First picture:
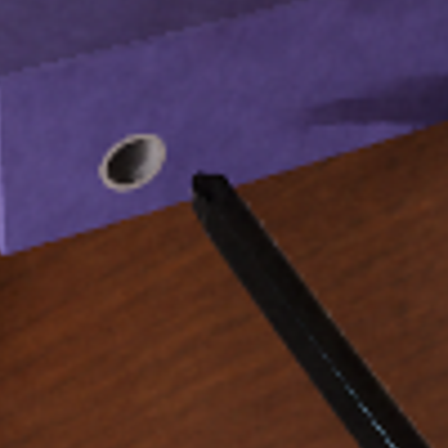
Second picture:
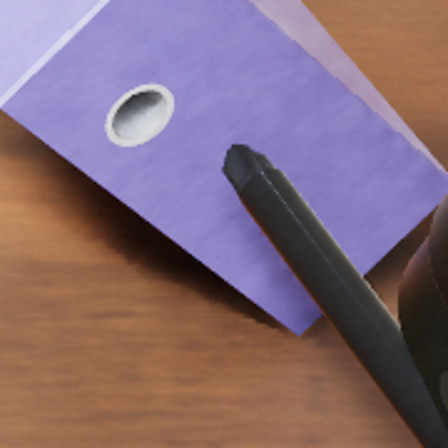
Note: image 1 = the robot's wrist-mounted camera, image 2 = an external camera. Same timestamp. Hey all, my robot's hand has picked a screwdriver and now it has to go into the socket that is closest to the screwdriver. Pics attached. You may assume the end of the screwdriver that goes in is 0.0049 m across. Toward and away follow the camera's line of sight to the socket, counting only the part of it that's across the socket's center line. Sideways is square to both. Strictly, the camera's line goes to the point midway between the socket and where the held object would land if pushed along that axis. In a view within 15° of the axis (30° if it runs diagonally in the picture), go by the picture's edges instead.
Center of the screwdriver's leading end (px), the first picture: (196, 176)
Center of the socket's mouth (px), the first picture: (133, 162)
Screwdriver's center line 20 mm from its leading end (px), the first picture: (301, 321)
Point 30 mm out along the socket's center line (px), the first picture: (273, 371)
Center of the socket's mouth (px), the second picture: (139, 115)
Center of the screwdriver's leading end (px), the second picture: (232, 148)
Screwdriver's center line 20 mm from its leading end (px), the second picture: (335, 285)
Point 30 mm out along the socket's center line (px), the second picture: (292, 311)
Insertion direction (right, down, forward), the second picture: [-0.46, -0.62, 0.63]
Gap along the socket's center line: 9 mm
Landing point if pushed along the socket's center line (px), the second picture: (189, 93)
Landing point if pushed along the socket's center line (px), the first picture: (158, 121)
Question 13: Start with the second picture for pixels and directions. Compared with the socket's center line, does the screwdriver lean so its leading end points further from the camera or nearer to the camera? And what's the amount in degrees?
2 degrees nearer
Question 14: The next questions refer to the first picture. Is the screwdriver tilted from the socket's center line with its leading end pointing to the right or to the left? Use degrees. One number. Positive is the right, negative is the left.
-1
